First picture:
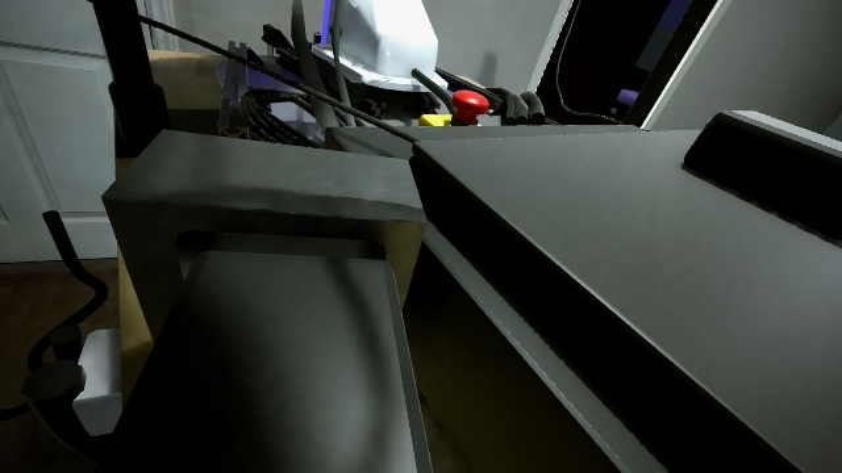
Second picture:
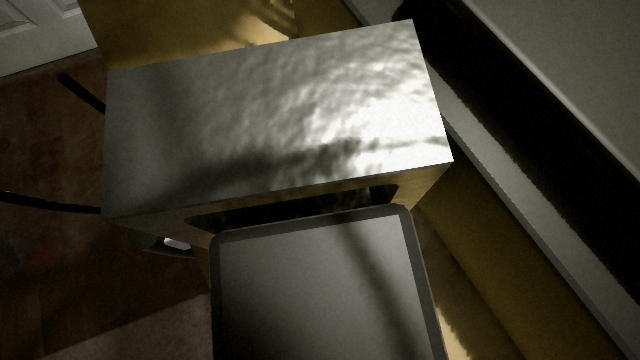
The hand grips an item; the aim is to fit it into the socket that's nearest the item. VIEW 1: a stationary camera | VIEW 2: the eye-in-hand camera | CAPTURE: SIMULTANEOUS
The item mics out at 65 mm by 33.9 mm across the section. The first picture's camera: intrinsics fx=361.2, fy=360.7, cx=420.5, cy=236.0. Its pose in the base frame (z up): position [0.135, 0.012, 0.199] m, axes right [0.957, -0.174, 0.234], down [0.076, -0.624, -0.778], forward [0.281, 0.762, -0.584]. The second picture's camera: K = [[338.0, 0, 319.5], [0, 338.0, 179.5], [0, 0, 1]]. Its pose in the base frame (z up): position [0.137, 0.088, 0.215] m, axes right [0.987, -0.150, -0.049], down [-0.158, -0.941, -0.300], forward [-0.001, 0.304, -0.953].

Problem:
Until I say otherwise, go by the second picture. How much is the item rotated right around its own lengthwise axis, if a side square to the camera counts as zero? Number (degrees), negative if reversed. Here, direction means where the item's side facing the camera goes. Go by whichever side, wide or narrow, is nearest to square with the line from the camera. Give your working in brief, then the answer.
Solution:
Across its leading end, its midline runs from (224, 239) to (397, 210)
Square to the camera, that would run from (222, 238) to (396, 211)
So it's rolled about 3° left
Answer: -3
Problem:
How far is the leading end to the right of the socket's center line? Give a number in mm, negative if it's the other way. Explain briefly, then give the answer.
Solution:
Leading end at (310, 224), socket at (296, 213)
Gap along the axis ≈ 5.0 mm
Pushed straight in, it lands at (308, 211)
Its miss has a component of 12.6 px right
Scale that way ≈ 2.8 px/mm
Offset = 12.6 / 2.8 = 4.5 mm
Answer: +4.5
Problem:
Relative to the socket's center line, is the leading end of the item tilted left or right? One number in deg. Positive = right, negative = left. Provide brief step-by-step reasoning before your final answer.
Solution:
Leading end at (310, 224)
30 mm back along its center line: (324, 315)
If it were straight, that would be at (324, 315)
The difference has a component of 0.3 px right
At about 3.09 px/mm, that's 0.3 / 3.09 = 0.1 mm
Its tail end leans asin(0.1 / 30) = 0° that way
Answer: 0
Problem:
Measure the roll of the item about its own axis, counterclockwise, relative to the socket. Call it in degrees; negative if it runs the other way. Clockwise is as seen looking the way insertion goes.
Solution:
-1
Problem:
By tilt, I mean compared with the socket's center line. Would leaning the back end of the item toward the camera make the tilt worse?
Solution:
Yes
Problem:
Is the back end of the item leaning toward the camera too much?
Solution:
Yes
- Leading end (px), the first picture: (300, 285)
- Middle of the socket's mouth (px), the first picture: (288, 276)
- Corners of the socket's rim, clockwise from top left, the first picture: (171, 228), (389, 242), (374, 311), (190, 309)
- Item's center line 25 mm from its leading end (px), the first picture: (294, 341)
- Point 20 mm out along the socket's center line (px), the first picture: (282, 318)
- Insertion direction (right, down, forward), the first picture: [-0.17, -0.62, 0.76]
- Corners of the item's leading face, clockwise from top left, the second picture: (208, 230), (405, 197), (391, 220), (236, 246)
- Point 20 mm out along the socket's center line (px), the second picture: (304, 270)
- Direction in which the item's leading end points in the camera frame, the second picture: [-0.15, -0.93, 0.35]
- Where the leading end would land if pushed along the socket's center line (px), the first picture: (301, 276)
